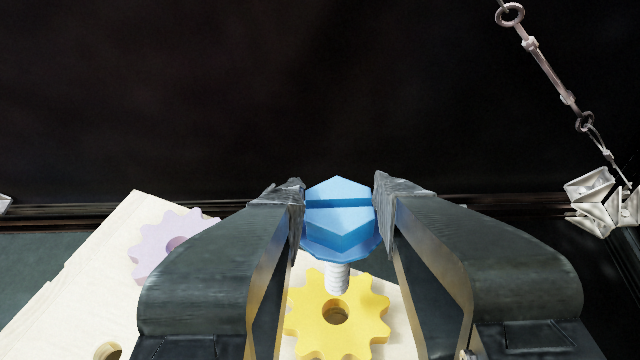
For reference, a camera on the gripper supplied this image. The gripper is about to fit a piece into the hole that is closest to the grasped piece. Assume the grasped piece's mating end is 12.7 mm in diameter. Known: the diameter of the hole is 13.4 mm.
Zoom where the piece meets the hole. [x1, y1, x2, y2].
[250, 210, 400, 360]
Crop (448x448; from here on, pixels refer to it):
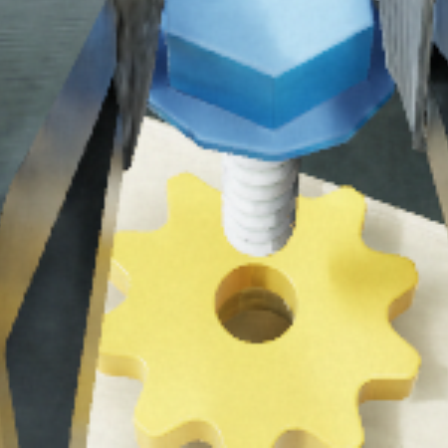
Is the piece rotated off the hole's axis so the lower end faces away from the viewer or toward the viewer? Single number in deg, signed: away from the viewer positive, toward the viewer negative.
-0.8
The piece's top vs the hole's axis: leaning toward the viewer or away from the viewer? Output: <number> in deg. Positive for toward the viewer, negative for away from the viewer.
-0.8
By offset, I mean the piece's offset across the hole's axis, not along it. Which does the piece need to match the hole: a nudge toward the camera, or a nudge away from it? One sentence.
It needs a nudge toward the camera.
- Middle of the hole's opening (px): (256, 302)
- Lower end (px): (259, 223)
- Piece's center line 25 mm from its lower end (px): (262, 134)
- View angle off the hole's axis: 24.3°
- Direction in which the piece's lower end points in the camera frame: [0.02, 0.67, 0.74]
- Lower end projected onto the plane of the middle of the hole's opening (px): (257, 277)
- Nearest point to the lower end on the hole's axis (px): (258, 248)
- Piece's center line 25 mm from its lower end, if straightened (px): (263, 136)
